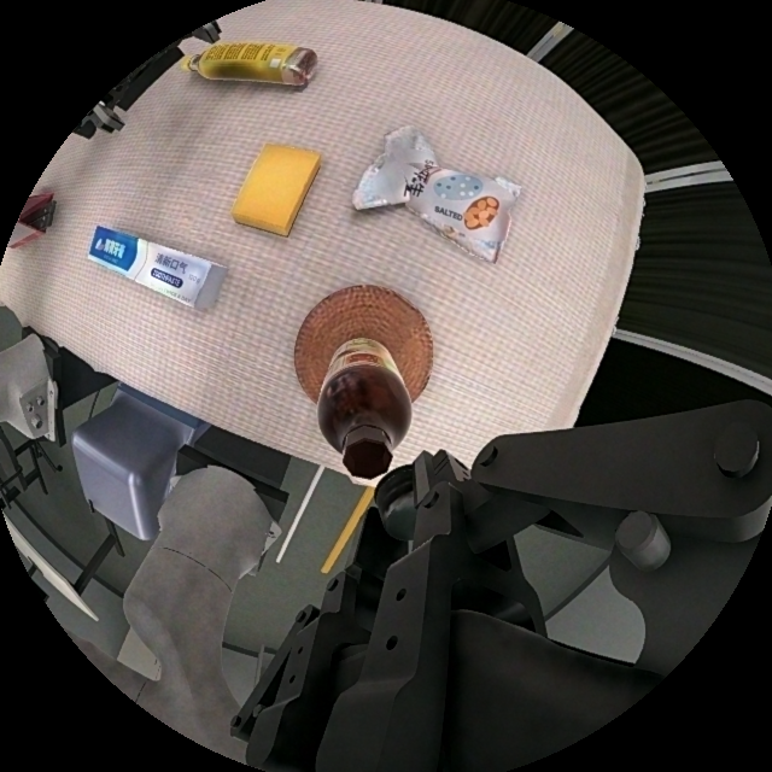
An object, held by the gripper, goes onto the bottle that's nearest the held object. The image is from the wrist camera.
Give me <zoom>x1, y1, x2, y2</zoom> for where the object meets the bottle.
<zoom>320, 400, 520, 600</zoom>
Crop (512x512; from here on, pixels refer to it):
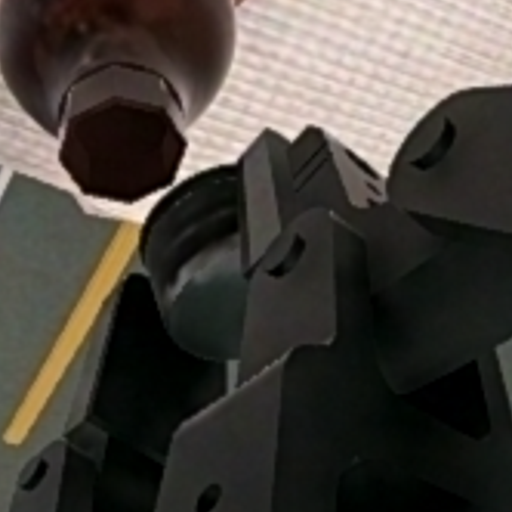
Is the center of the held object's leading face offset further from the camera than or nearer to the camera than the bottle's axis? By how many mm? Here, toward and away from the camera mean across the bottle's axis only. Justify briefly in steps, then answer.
Leading end at (224, 231), bottle at (123, 153)
Gap along the axis ≈ 15.6 mm
Pushed straight on, it lands at (210, 179)
Its miss has a component of 40.3 px further from the camera
Scale that way ≈ 4.4 px/mm
Offset = 40.3 / 4.4 = 9.2 mm
Answer: further, 9.2 mm
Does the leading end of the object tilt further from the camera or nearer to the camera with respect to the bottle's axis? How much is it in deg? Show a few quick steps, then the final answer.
Leading end at (224, 231)
10 mm back along its center line: (242, 271)
If it were straight, that would be at (234, 270)
The difference has a component of 2.9 px further from the camera
At about 4.4 px/mm, that's 2.9 / 4.4 = 0.7 mm
Its tail end leans asin(0.7 / 10) = 4° that way, so its leading end points nearer to the camera
Answer: nearer, 4°
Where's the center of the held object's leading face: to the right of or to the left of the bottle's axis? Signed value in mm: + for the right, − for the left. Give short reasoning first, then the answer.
Leading end at (224, 231), bottle at (123, 153)
Gap along the axis ≈ 15.6 mm
Pushed straight on, it lands at (210, 179)
Its miss has a component of 82.1 px to the right
Scale that way ≈ 5.41 px/mm
Offset = 82.1 / 5.41 = 15.2 mm
Answer: 15.2
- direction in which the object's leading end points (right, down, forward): [-0.23, -0.35, 0.91]
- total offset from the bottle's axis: 17.7 mm
